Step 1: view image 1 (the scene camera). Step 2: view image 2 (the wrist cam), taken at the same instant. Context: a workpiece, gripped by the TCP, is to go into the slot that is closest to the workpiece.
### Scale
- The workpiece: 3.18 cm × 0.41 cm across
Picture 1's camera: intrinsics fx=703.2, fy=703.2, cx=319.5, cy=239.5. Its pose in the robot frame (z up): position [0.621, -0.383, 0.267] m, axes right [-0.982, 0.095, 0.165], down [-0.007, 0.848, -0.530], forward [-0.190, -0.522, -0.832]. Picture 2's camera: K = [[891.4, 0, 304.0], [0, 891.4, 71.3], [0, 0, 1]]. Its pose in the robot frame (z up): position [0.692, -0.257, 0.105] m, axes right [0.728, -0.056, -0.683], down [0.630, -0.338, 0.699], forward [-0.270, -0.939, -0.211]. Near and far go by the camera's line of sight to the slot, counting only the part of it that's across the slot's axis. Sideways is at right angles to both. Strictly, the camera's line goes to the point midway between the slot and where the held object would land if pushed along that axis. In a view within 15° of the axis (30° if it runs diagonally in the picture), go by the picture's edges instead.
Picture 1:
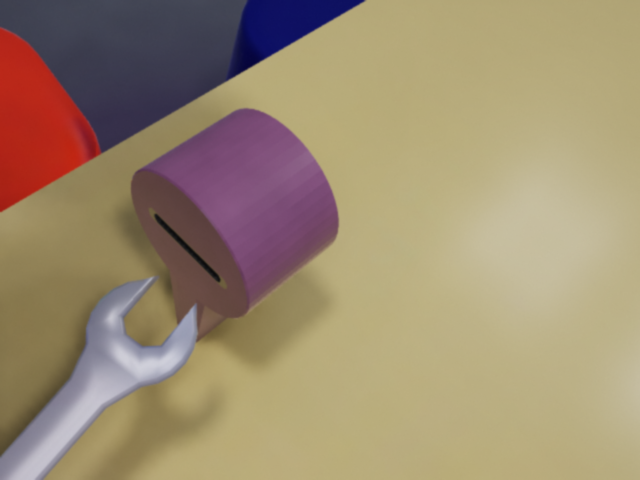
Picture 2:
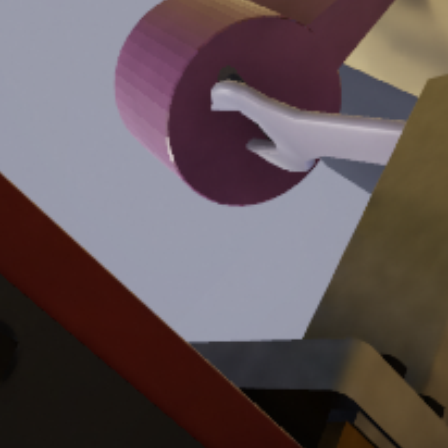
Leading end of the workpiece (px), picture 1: (178,289)
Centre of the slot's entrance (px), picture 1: (186,247)
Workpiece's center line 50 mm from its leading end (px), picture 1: (56,427)
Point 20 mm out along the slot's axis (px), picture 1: (136,282)
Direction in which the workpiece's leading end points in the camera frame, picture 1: [0.60, -0.73, 0.34]
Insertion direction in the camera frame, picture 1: [0.68, -0.55, 0.48]
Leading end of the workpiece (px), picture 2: (231,123)
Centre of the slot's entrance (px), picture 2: (259,113)
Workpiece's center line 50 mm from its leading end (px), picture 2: (344,138)
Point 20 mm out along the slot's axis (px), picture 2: (294,135)
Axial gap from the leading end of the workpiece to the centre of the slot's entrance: 15.4 mm
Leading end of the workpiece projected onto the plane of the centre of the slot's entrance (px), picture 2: (206,106)
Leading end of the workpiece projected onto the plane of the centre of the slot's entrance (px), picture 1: (217,260)

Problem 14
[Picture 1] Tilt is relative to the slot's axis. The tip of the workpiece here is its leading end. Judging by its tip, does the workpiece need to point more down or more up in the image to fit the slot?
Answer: down

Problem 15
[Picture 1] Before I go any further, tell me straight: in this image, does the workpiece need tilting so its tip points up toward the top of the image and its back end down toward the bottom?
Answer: No

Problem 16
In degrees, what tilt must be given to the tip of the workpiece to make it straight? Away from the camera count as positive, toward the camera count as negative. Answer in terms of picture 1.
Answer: +8°

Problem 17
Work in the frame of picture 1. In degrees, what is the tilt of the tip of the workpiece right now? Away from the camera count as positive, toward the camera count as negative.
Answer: -8°

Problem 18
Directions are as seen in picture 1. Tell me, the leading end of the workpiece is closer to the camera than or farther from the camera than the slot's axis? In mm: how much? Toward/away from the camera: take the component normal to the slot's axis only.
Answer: Closer, 15.0 mm

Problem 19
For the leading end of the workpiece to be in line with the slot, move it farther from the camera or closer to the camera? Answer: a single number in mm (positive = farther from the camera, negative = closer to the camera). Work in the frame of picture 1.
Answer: 15.0
